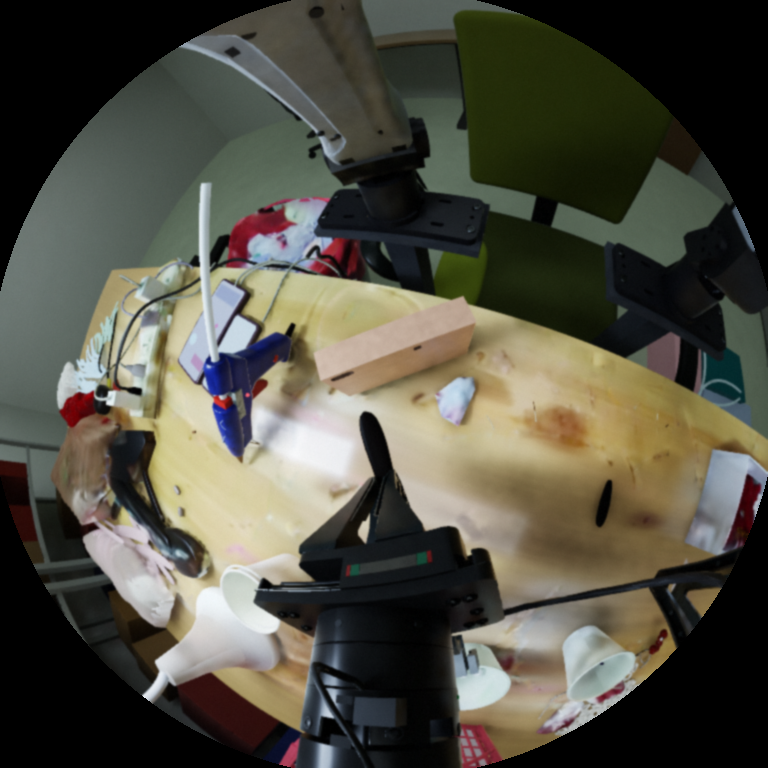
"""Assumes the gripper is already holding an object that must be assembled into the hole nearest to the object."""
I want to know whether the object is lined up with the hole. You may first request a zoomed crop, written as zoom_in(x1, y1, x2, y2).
zoom_in(270, 340, 430, 500)
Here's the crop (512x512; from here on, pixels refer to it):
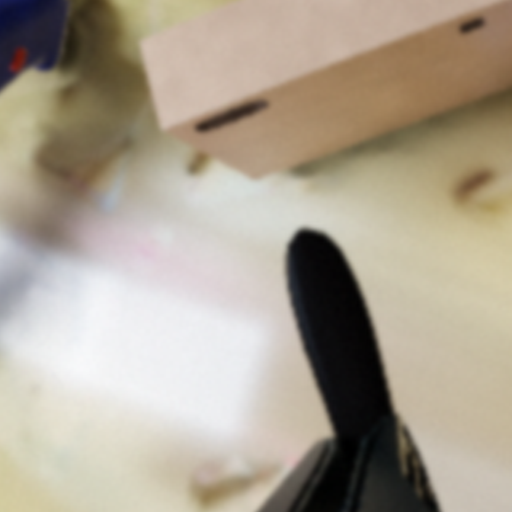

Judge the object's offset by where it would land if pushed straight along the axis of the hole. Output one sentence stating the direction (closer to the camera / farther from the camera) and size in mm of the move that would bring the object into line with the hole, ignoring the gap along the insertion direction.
Move it 4 mm farther from the camera.

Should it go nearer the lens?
No

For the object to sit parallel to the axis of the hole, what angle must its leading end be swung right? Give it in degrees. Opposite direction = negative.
-1

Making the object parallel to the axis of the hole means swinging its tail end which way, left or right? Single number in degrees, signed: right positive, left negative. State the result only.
1

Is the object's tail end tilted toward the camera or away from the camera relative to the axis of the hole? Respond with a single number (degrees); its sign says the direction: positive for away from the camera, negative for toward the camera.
3
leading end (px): [304, 228]
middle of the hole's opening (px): [231, 116]
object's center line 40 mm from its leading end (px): [358, 406]
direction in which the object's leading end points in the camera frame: [-0.29, -0.93, 0.22]

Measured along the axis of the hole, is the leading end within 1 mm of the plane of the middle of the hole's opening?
no
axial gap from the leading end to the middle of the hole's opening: 31 mm
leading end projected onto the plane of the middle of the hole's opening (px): [264, 100]
